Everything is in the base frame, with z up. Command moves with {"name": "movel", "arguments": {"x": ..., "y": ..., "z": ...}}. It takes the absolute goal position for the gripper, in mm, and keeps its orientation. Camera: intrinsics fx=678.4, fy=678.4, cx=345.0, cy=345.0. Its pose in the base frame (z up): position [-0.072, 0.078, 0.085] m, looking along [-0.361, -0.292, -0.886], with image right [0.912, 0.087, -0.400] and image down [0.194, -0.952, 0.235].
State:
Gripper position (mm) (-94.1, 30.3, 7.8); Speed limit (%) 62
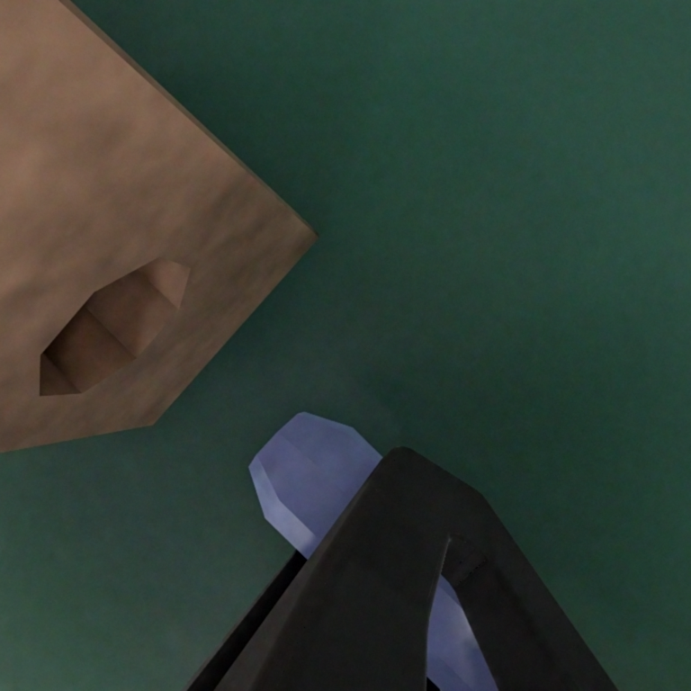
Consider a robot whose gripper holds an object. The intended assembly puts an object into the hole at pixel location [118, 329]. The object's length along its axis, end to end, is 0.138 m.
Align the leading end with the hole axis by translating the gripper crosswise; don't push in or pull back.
{"name": "movel", "arguments": {"x": -87.7, "y": 40.4, "z": 29.4}}
